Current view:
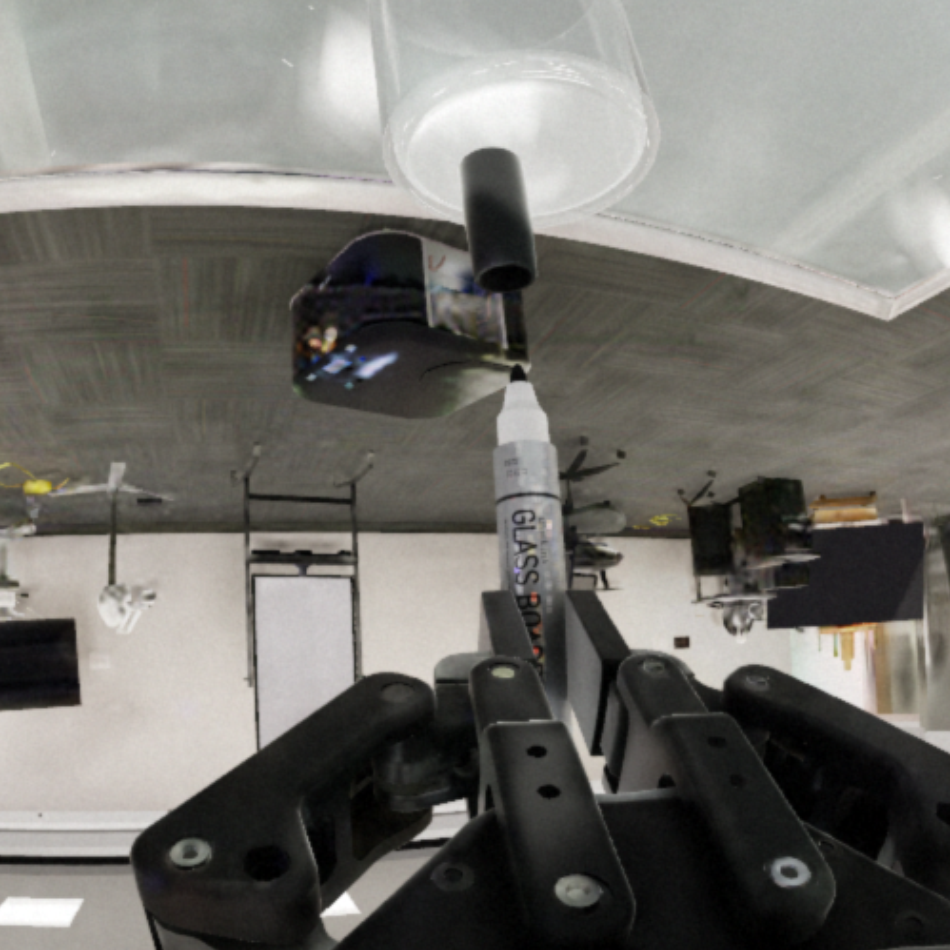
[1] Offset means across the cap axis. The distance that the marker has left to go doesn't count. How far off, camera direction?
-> 9.8 mm too far from the camera.
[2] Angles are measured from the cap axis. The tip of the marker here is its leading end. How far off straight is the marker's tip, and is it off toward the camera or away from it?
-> 4°, away from the camera
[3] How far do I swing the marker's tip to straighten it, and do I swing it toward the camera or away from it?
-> 4°, toward the camera
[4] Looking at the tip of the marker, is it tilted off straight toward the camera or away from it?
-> Away
